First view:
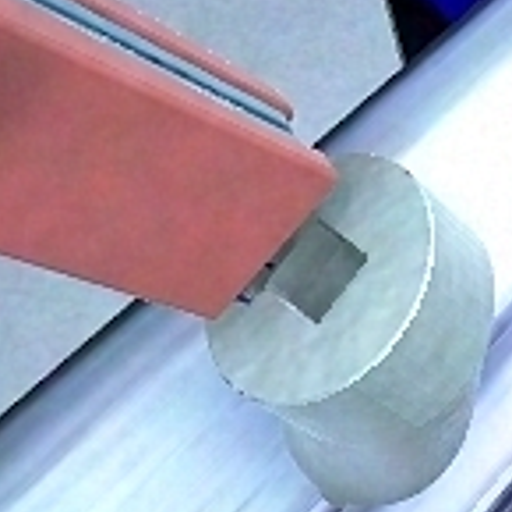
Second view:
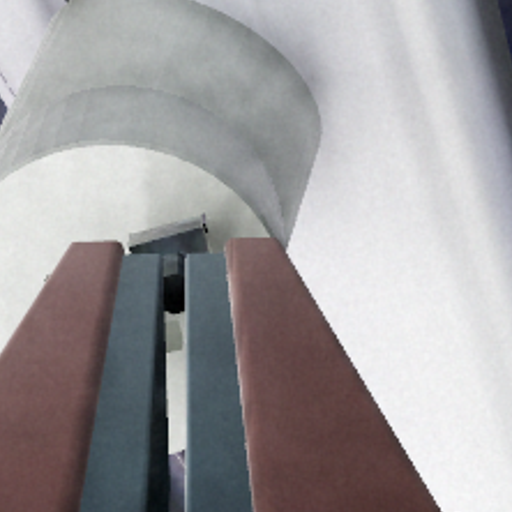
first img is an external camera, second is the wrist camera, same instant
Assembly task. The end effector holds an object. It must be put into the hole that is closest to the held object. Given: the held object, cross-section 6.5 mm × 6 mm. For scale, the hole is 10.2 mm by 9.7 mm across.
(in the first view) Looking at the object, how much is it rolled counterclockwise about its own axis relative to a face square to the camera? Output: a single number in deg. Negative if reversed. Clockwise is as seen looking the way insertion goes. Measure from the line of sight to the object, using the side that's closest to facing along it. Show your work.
Across its leading end, its midline runs from (233, 292) to (260, 252)
Square to the camera, that would run from (235, 294) to (258, 251)
So it's rolled about 8° clockwise
Answer: -8
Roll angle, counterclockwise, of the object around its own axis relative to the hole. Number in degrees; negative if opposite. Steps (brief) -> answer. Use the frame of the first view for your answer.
Across its leading end, its midline runs from (233, 292) to (260, 252)
Matched to the hole, that would run from (233, 292) to (261, 252)
So it's rolled about 1° counterclockwise
Answer: 1
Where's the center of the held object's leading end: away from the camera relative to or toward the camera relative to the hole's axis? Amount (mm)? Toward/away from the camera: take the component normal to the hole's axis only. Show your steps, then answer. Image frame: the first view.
The first view: leading end at (247, 272), hole at (316, 271)
The second view: leading end at (175, 253), hole at (115, 312)
Let g be the gap along the axis, d the offset away from the first view's camera, and s the offset downward in the first view
s ≈ 4.4 mm
In the first view it looks 6.4 mm out along the axis: 0.67 g + 0.75 d - 0.01 s = 6.4
In the second view it looks 4.2 mm across the axis (right is positive): 0.89 d - 0.45 s = 4.2
Solving: g = 1.8 mm, d = 6.9 mm
Answer: 6.9 mm away
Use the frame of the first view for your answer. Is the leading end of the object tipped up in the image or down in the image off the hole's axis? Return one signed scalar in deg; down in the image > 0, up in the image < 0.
-6
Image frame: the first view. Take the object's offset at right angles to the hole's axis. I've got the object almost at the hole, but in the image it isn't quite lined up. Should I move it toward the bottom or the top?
top
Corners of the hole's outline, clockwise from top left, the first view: (318, 216), (369, 257), (314, 328), (263, 285)
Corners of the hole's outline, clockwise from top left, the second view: (42, 275), (157, 248), (186, 348), (75, 373)
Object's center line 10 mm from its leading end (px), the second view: (175, 291)
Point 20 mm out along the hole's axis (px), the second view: (98, 428)
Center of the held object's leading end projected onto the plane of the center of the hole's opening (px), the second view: (176, 244)
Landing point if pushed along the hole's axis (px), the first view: (256, 278)
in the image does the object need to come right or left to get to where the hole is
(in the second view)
left
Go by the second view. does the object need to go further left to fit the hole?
yes
